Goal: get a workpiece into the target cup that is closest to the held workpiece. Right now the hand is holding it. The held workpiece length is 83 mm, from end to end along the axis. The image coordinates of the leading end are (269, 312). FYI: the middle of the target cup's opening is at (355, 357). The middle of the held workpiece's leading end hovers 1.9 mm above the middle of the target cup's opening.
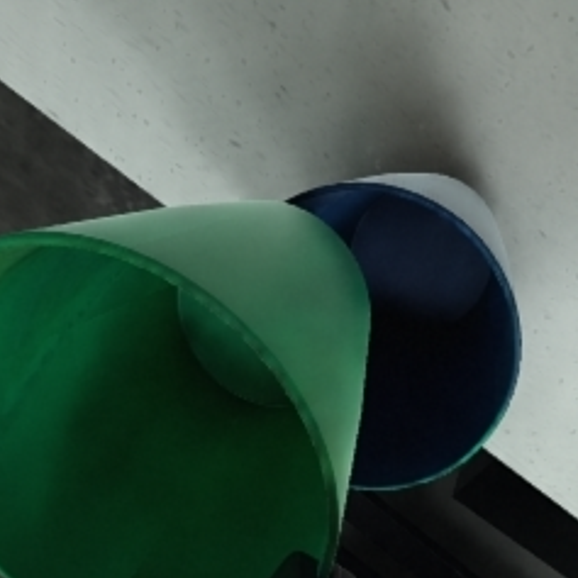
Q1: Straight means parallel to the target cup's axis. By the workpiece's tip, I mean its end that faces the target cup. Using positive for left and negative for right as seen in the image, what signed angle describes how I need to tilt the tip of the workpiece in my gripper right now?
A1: -1.5°
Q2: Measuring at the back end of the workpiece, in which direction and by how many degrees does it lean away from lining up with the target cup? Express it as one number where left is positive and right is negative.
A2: -1.5°
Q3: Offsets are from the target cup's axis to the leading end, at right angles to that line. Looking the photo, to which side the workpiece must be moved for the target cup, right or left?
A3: Right
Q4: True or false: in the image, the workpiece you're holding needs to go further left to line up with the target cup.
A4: False
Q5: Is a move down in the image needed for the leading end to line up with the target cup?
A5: yes
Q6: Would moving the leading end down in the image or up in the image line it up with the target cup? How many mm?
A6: 9.1 mm down
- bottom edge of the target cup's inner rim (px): (345, 484)
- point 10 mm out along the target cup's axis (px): (345, 373)
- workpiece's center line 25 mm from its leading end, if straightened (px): (230, 351)
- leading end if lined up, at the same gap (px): (353, 360)
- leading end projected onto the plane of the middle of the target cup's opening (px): (272, 309)
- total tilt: 1.5 deg
